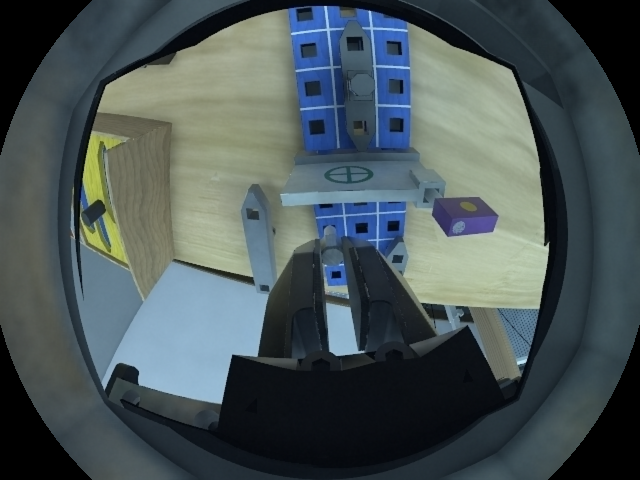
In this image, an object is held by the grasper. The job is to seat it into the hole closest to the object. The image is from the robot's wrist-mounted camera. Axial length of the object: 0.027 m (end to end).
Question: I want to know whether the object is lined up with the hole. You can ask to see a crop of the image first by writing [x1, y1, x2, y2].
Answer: [290, 180, 410, 300]
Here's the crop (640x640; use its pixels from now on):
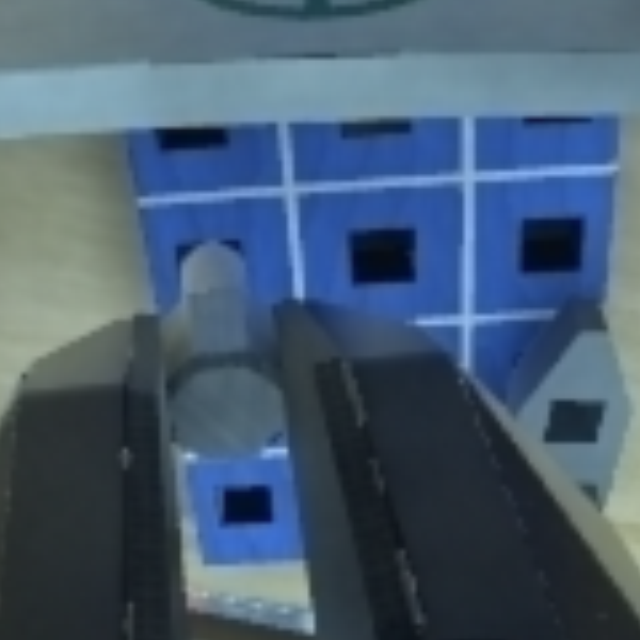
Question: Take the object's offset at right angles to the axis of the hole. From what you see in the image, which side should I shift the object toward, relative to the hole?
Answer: The left
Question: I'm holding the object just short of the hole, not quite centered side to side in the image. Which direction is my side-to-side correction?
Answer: Leftward.
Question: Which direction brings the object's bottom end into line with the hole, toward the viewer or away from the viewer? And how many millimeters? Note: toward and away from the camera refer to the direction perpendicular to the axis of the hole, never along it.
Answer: 1.1 mm toward
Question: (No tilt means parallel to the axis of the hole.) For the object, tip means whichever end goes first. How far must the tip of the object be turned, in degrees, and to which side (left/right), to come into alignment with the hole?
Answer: 4 degrees, right
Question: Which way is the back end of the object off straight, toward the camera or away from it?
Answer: Toward the camera, by 7°.
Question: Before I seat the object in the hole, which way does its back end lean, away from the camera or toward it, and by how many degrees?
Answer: Toward the camera, by 7 degrees.
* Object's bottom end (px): [212, 258]
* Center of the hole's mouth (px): [189, 118]
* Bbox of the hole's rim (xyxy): [151, 86, 226, 149]
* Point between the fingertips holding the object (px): [217, 331]
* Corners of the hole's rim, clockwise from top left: [151, 92], [218, 86], [226, 144], [161, 149]
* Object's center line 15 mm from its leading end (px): [219, 337]
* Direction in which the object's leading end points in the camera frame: [-0.01, -0.51, 0.86]
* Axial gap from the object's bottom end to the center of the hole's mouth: 27.1 mm
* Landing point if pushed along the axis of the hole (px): [221, 129]
